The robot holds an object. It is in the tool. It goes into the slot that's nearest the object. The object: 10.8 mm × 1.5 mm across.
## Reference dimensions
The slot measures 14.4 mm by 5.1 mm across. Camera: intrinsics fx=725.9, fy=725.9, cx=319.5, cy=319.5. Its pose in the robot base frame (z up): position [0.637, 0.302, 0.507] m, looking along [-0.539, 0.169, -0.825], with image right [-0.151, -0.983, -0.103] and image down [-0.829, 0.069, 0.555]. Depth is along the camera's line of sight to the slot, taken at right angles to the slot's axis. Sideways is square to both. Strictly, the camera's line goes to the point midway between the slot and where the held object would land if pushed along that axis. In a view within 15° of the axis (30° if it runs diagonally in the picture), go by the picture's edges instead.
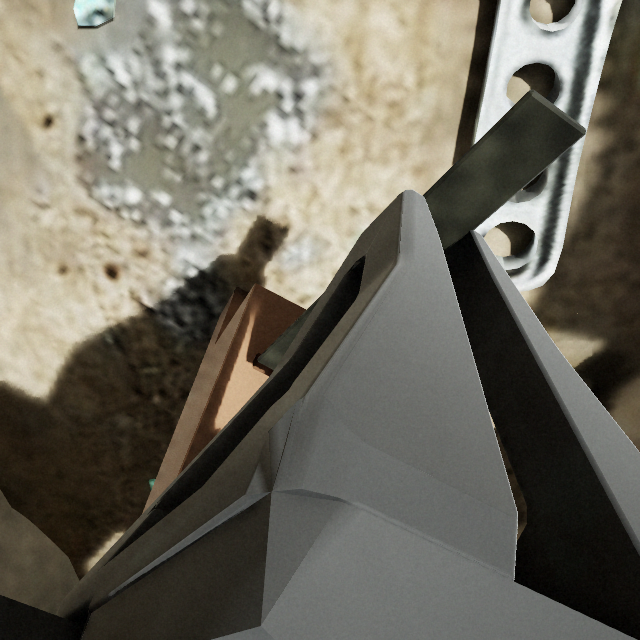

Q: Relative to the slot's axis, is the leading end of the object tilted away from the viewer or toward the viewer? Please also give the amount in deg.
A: Away, 1°
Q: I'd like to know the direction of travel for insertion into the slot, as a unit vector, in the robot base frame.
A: [-0.77, 0.60, -0.22]
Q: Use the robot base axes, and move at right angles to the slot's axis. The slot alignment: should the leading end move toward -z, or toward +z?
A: -z
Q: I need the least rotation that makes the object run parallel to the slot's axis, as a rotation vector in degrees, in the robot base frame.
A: [1, 3, 5]
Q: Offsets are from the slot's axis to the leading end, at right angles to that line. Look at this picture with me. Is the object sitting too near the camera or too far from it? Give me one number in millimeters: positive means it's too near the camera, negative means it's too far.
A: +5.8 mm
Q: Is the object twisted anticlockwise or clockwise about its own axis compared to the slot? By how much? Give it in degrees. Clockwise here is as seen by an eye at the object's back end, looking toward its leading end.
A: Anticlockwise, 2°
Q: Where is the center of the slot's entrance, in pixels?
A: [280, 372]
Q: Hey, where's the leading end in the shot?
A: [277, 370]
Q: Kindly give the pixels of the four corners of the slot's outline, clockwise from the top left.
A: [256, 351], [309, 378], [304, 394], [250, 367]
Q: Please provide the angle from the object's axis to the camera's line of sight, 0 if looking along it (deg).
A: 40°
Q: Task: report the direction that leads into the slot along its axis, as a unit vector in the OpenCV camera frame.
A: [-0.45, 0.56, 0.70]
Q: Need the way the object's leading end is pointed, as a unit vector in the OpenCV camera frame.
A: [-0.51, 0.48, 0.71]
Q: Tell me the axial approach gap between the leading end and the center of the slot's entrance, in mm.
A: 6.8 mm
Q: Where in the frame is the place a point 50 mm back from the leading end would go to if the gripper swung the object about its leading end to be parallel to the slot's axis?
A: [392, 226]
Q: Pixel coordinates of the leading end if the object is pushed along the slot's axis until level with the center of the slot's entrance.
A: [265, 385]
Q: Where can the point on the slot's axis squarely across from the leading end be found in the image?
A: [292, 357]
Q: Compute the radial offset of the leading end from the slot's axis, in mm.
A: 5.9 mm
